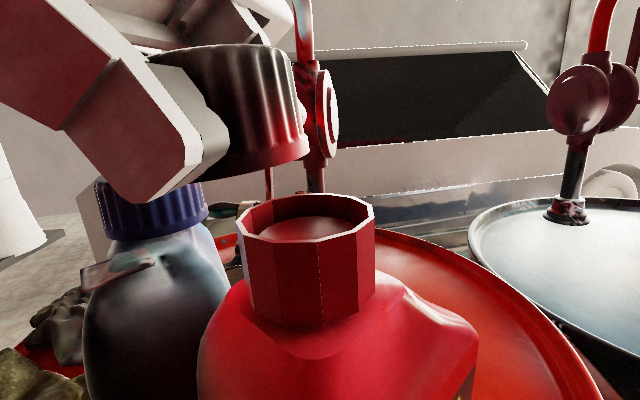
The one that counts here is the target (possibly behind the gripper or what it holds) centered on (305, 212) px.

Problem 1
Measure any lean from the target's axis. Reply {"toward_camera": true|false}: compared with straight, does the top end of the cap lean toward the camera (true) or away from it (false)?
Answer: {"toward_camera": false}

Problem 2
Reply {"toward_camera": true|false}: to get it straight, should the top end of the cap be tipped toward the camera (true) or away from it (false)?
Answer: {"toward_camera": true}

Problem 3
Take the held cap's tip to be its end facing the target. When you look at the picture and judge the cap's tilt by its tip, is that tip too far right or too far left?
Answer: The tip is too far right.

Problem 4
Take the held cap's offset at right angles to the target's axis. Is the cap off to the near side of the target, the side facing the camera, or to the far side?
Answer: far

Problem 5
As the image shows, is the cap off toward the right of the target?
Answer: No

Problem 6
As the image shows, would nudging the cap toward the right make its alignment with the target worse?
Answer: No

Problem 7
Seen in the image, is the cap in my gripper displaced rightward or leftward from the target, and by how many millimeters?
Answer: Leftward, 19 mm
